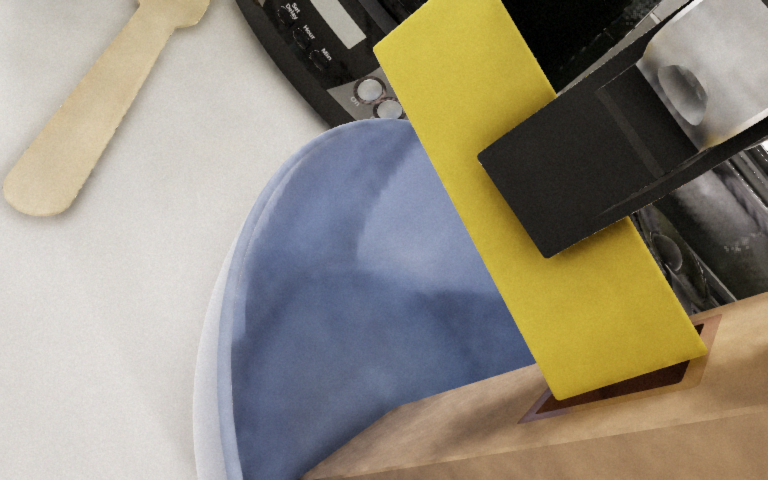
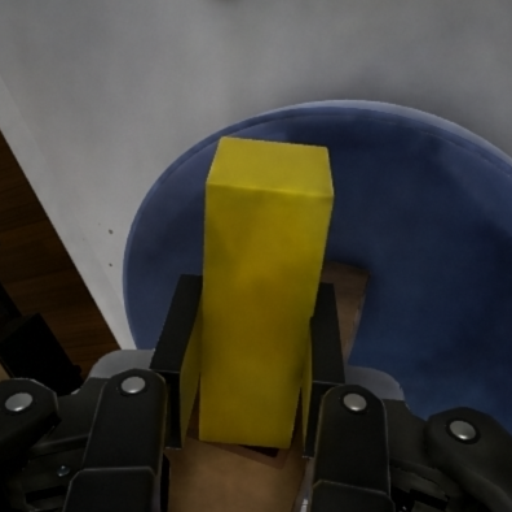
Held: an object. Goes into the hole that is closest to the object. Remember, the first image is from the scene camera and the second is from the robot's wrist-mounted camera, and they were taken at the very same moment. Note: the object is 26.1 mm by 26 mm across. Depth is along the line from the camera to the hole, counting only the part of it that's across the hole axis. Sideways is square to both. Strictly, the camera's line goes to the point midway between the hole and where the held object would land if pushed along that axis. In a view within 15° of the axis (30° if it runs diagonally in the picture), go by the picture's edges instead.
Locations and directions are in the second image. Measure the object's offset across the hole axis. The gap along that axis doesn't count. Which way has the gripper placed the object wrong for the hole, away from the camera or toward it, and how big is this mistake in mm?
Toward the camera, 2 mm.
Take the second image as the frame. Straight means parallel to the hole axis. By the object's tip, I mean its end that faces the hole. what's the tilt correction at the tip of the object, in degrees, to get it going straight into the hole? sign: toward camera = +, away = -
+2°
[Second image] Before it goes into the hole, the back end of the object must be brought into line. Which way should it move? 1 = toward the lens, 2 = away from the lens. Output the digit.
2
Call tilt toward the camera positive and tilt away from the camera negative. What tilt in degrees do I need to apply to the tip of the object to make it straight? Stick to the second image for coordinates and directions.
+2°
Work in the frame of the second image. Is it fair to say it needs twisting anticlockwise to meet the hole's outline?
No
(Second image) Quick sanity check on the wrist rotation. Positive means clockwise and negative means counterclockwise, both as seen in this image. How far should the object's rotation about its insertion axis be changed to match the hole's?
17°
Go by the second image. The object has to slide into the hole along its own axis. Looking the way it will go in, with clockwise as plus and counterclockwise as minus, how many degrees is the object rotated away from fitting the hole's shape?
-17°
